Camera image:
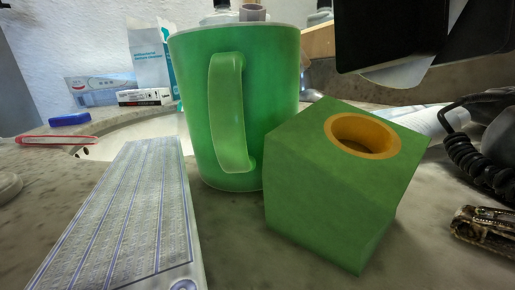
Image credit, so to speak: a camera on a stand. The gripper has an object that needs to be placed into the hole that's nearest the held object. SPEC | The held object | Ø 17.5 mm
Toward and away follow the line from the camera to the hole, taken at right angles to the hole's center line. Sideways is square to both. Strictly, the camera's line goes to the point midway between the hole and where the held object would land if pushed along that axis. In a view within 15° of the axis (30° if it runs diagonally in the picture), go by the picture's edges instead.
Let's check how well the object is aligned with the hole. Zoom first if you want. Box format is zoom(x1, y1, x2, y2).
zoom(270, 30, 450, 210)
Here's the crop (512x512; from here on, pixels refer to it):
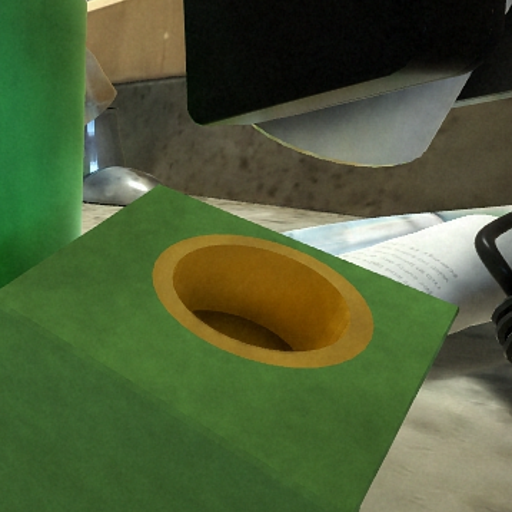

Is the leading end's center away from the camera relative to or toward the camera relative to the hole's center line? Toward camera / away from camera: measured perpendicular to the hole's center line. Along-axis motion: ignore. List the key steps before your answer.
Leading end at (325, 122), hole at (258, 292)
Gap along the axis ≈ 22.6 mm
Pushed straight in, it lands at (243, 303)
Its miss has a component of 15.2 px toward the camera
Scale that way ≈ 4.63 px/mm
Offset = 15.2 / 4.63 = 3.3 mm
Answer: toward

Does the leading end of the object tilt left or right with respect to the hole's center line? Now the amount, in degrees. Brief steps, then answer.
Leading end at (325, 122)
10 mm back along its center line: (386, 9)
If it were straight, that would be at (377, 7)
The difference has a component of 9.7 px right
At about 13.29 px/mm, that's 9.7 / 13.29 = 0.7 mm
Its back end leans asin(0.7 / 10) = 4° that way, so its leading end points left
Answer: left, 4°

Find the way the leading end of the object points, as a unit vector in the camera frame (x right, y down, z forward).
[-0.08, 0.70, 0.71]
